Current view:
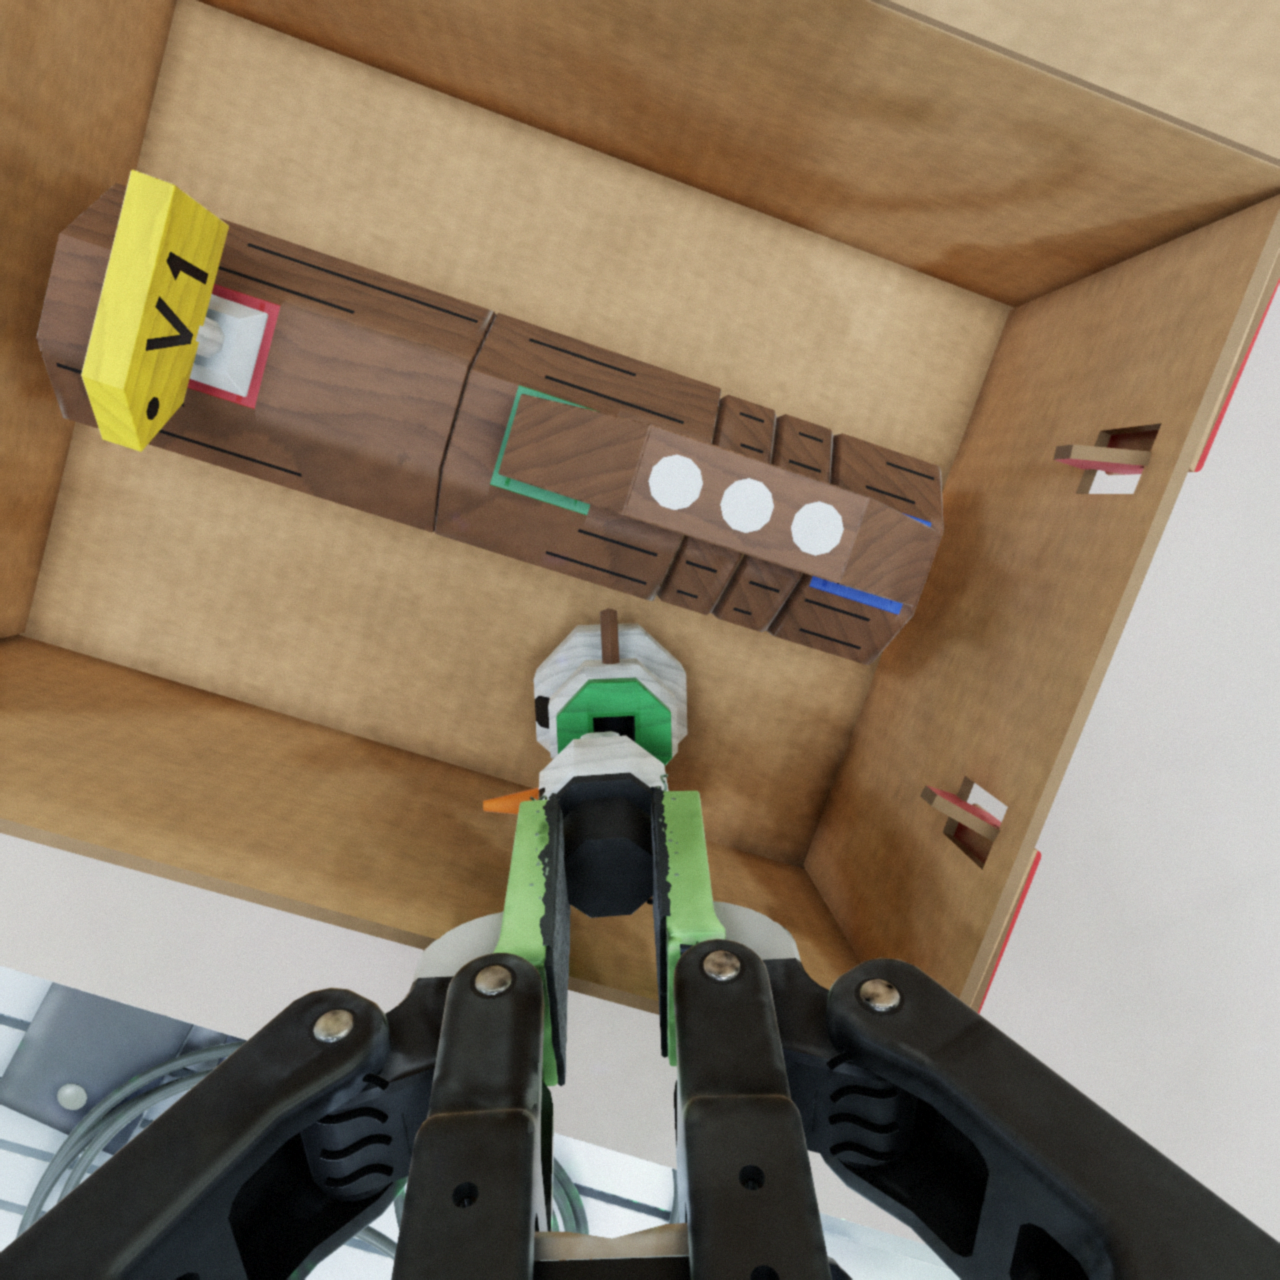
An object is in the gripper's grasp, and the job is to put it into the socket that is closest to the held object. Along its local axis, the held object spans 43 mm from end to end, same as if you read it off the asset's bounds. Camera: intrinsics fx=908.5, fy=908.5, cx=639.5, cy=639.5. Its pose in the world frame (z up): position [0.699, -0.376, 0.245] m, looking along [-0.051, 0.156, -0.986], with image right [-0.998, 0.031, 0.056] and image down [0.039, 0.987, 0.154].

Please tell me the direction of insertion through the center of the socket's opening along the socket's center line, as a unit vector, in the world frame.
[0.00, 0.00, -1.00]

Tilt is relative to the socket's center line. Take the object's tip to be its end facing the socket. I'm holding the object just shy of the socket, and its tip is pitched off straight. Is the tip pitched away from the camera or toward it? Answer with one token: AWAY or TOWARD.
TOWARD

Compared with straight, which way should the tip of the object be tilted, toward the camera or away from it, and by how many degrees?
Away from the camera, 17°

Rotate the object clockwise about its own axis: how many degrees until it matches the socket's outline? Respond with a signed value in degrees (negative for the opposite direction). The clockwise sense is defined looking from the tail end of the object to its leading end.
1

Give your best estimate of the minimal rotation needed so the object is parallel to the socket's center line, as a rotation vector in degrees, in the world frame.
[17, 0, 0]

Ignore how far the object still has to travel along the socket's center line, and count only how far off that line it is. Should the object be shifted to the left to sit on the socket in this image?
No

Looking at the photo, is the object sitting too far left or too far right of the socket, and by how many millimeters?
Too far left, 3.1 mm

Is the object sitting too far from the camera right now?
No

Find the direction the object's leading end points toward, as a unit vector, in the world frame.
[0.01, -0.29, -0.96]

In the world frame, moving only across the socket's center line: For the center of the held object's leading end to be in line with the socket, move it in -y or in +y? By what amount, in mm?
+y, 0.6 mm
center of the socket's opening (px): (614, 738)
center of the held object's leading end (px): (600, 742)
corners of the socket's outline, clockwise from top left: (590, 716), (637, 714), (639, 760), (591, 762)
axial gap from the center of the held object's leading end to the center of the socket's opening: 5.4 mm
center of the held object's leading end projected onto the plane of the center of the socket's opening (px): (600, 736)
